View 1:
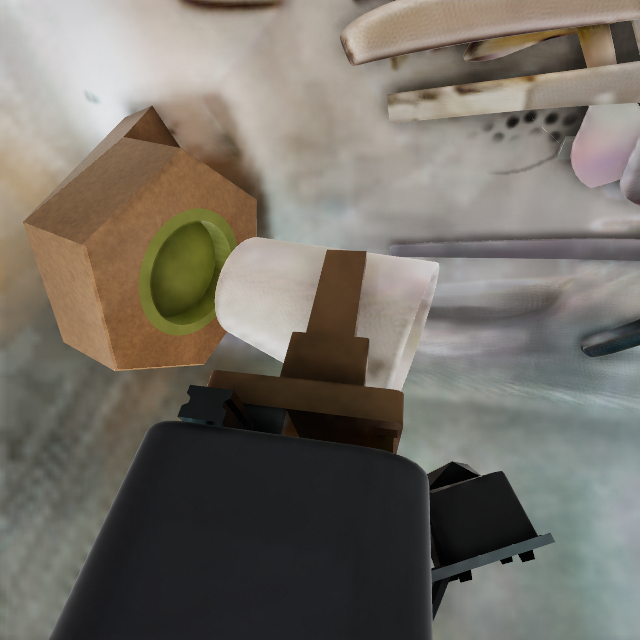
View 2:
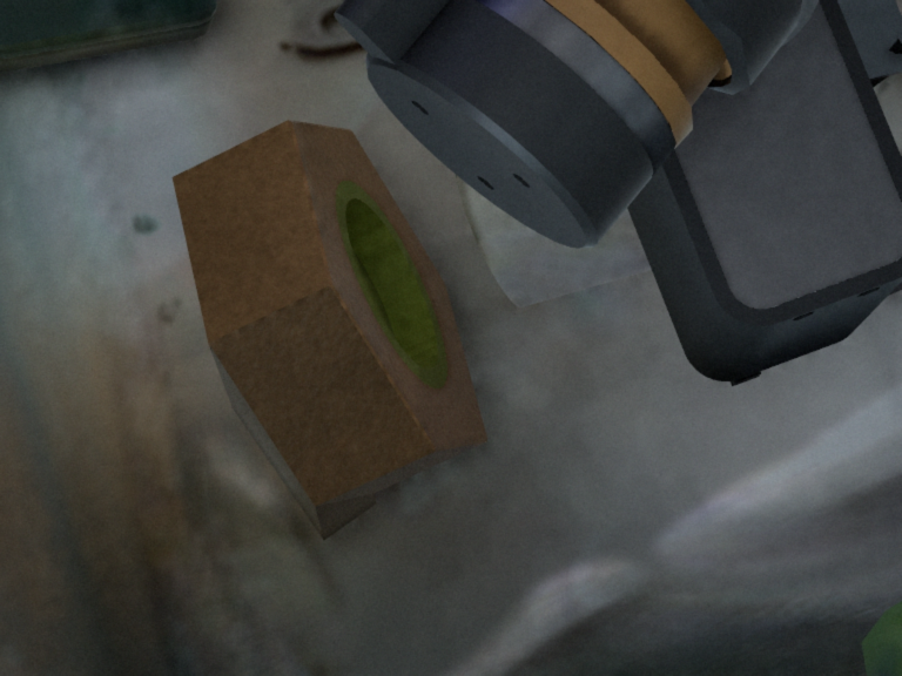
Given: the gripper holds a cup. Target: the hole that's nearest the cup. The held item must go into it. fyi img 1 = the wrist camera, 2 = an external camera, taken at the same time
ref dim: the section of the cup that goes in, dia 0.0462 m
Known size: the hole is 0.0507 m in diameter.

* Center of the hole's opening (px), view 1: (195, 274)
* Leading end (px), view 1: (246, 285)
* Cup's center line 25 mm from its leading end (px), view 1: (295, 302)
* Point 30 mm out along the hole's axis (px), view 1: (245, 292)
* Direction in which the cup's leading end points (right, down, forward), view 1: [-0.89, -0.31, 0.33]
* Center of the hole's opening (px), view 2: (392, 283)
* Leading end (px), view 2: (489, 232)
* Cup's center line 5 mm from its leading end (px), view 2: (506, 225)
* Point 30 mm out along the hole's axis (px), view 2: (490, 237)
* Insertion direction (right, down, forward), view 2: [-0.88, 0.41, 0.25]
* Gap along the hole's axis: 29.5 mm
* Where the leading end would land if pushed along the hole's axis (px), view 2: (392, 278)
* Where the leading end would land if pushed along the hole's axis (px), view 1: (197, 268)
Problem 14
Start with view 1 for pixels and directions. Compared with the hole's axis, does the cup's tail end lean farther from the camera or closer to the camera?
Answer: Farther
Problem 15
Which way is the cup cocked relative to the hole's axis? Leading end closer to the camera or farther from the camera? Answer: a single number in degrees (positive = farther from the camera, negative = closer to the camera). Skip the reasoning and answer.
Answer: -3
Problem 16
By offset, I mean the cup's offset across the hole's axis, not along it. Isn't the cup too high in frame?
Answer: Yes
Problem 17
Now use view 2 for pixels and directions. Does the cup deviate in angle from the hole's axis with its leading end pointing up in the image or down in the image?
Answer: Up
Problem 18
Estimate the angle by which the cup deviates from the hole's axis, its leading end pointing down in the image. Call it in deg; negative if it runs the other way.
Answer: -2
